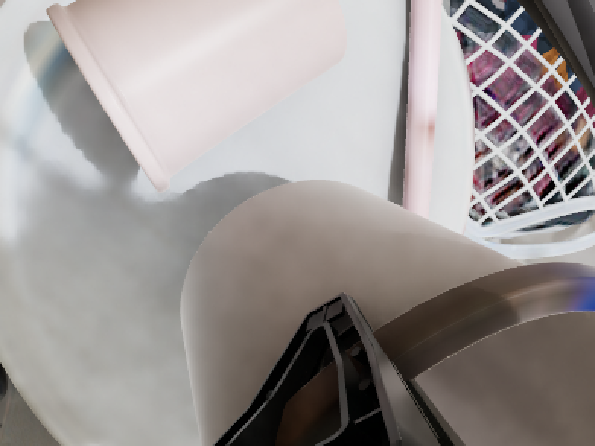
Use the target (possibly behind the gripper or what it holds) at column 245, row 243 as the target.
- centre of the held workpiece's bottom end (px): (303, 298)
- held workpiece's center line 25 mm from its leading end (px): (320, 320)
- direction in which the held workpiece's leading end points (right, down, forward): [-0.37, -0.35, 0.86]
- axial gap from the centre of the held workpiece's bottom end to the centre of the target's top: 0.0737 m
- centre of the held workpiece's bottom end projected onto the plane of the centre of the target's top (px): (263, 247)
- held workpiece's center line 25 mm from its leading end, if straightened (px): (320, 320)
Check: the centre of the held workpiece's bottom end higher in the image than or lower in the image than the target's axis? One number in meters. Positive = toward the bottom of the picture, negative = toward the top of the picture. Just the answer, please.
0.0053
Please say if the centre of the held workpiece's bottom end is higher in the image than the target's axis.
no
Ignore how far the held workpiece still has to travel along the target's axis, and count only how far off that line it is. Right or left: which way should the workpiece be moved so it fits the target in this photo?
left
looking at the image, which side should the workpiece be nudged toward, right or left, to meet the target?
left
